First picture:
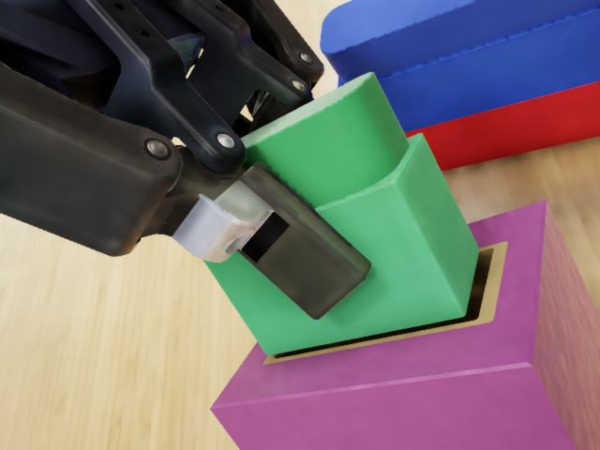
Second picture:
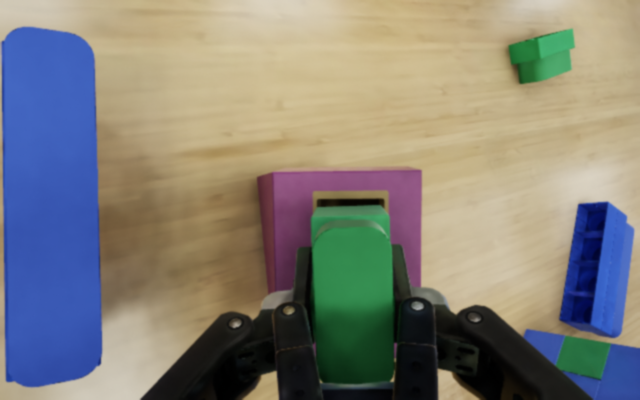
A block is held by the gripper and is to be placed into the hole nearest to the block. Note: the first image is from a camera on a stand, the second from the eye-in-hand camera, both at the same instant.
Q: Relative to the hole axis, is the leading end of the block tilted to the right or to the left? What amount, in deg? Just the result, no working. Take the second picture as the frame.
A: 0 degrees
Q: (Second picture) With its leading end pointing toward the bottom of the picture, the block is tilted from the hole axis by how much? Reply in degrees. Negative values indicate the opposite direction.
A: 1
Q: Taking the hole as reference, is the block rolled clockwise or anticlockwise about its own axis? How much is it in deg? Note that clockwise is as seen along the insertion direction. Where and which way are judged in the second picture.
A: 1 degree anticlockwise
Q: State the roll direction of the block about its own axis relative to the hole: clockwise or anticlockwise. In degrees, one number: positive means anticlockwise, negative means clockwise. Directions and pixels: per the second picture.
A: 1
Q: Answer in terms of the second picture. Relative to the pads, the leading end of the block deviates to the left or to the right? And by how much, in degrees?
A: 0 degrees
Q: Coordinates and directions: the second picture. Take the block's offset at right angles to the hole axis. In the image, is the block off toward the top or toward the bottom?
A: Bottom
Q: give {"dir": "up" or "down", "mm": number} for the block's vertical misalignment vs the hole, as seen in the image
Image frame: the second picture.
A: {"dir": "down", "mm": 3}
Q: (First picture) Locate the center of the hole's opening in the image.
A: (379, 305)
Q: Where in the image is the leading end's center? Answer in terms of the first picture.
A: (369, 304)
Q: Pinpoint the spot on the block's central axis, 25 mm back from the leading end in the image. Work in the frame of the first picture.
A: (328, 233)
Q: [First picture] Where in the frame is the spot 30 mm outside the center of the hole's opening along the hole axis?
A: (328, 219)
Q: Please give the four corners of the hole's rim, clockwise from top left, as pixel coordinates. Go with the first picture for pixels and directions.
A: (314, 296), (494, 247), (478, 319), (273, 359)
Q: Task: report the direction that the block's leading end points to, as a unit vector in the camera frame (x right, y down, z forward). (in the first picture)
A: [0.49, 0.83, 0.27]
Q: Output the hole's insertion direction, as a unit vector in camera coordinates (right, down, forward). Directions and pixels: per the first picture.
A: [0.50, 0.83, 0.25]
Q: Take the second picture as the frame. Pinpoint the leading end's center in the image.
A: (350, 271)
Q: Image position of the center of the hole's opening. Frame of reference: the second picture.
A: (350, 264)
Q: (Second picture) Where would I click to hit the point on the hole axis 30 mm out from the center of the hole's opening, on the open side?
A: (351, 282)
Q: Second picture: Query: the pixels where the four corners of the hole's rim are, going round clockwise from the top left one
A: (316, 199), (384, 198), (384, 328), (318, 328)
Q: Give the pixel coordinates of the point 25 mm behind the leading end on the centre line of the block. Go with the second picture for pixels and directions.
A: (351, 285)
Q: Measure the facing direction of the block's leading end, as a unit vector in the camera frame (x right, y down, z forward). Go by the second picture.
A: [0.05, -0.09, 0.99]
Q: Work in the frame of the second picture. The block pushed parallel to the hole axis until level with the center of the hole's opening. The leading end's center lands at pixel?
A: (350, 270)
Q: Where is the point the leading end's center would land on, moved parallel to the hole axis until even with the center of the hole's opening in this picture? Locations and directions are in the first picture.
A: (371, 307)
